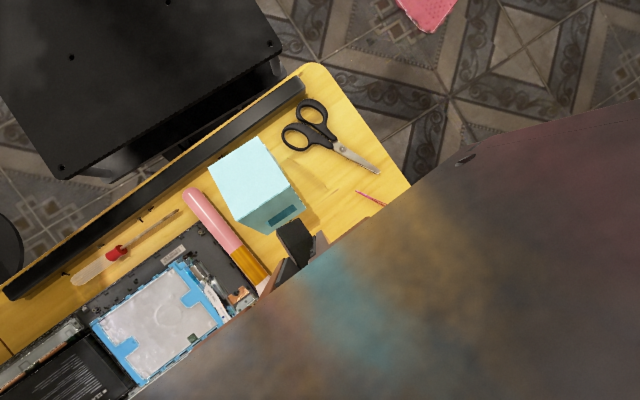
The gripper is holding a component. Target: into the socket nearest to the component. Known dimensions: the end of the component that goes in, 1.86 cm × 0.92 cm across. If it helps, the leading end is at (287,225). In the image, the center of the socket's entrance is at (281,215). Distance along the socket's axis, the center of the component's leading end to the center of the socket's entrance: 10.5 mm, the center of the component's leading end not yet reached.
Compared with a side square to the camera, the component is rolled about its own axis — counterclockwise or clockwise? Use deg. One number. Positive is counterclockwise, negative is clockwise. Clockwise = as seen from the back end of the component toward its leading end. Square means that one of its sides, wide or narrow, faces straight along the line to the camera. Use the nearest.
-14
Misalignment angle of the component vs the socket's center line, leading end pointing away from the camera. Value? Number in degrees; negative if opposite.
0
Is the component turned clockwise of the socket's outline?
Yes.
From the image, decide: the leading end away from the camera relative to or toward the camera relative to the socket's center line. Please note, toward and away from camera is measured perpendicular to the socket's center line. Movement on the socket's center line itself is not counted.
toward
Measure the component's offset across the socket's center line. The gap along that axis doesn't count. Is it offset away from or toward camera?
Toward
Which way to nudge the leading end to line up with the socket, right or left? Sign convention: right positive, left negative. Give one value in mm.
0.2
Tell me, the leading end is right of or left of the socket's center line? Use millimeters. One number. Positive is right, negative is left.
-0.2
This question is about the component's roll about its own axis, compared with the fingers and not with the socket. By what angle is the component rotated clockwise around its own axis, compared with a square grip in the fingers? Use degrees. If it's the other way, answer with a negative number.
27
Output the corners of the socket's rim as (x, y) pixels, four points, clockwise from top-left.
(264,223), (292,203), (297,209), (271,227)
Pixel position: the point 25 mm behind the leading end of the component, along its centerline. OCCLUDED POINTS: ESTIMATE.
(306,256)
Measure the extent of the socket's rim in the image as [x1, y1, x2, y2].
[264, 203, 297, 227]
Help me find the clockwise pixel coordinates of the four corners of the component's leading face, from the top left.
(275,229), (298,216), (297,222), (275,234)
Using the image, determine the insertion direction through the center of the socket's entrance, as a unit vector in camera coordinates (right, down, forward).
[-0.55, -0.76, 0.34]
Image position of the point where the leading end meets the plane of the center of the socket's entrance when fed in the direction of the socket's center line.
(279,213)
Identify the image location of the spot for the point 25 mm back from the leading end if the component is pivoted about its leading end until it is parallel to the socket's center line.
(306,256)
